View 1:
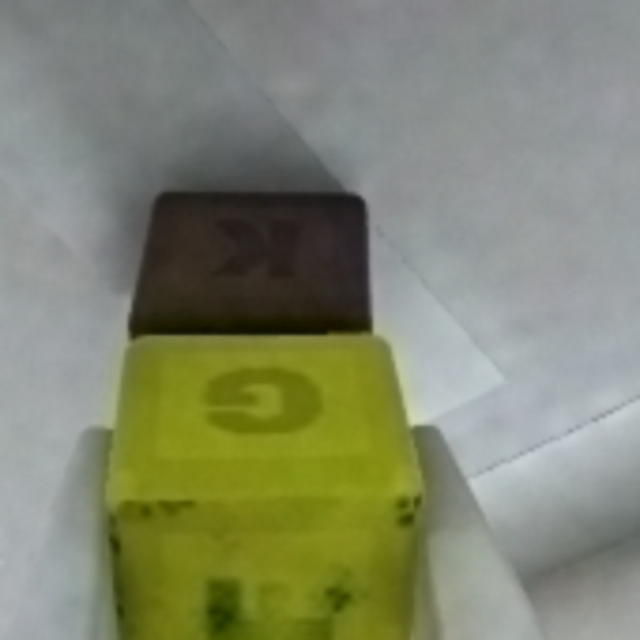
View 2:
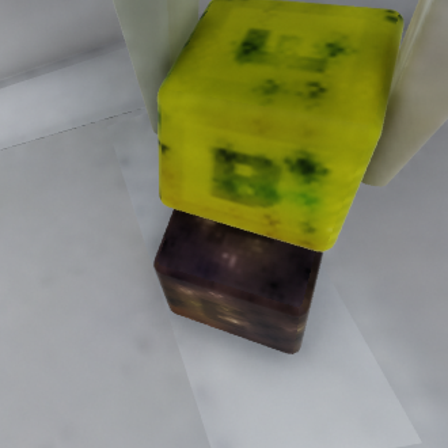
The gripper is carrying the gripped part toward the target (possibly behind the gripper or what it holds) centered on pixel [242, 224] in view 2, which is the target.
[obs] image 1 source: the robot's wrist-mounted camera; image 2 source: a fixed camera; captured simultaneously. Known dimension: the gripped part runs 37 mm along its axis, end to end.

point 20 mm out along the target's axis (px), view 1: (243, 508)
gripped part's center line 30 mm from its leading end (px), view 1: (264, 572)

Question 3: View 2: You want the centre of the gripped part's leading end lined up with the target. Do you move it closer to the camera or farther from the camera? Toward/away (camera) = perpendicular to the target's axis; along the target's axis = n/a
closer

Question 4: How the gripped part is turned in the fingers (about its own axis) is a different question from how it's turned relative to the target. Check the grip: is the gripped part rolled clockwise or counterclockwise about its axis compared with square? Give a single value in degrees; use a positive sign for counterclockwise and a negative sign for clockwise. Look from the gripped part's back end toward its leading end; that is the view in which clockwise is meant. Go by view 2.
+1

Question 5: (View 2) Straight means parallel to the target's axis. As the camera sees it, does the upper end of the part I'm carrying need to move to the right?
No

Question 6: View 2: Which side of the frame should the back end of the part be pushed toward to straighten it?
Left
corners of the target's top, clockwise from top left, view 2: (193, 156), (336, 182), (304, 312), (151, 264)
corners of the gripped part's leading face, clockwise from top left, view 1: (126, 330), (388, 327), (377, 526), (138, 530)

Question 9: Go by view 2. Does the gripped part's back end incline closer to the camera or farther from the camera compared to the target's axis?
farther

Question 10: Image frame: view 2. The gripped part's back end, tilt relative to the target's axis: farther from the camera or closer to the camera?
farther
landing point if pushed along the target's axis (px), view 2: (257, 201)
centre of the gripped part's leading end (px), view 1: (257, 436)
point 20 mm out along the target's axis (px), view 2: (239, 183)
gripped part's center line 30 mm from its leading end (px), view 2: (276, 75)
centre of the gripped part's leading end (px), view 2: (257, 174)
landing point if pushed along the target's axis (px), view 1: (261, 377)
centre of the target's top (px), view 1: (250, 412)
